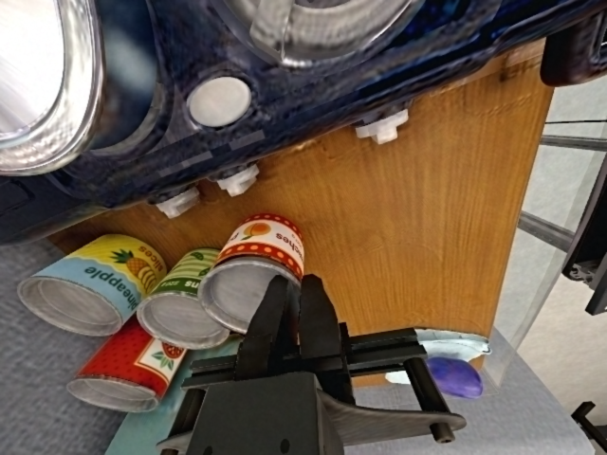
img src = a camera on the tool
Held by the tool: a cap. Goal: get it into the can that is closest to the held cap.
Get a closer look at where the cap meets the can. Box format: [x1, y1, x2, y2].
[160, 180, 340, 360]
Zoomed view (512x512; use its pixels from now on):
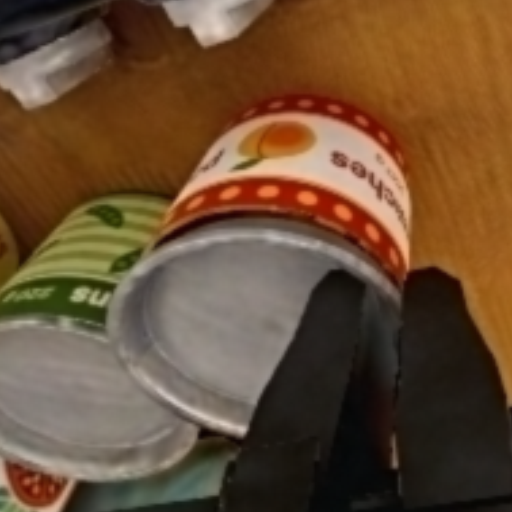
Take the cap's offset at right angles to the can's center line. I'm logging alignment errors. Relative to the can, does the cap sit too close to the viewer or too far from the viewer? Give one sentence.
It sits too close to the viewer.
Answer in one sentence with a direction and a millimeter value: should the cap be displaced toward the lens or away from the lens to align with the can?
It should be displaced 4 mm away from the lens.
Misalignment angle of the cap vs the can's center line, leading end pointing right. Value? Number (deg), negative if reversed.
0
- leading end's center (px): (275, 320)
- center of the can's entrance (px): (271, 312)
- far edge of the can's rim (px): (248, 390)
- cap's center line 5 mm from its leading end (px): (270, 337)
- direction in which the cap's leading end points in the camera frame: [0.01, -0.49, 0.87]
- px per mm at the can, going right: 4.2
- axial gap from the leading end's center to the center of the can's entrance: 5 mm
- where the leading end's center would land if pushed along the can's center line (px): (280, 304)
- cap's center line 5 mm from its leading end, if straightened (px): (270, 338)
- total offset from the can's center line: 4 mm
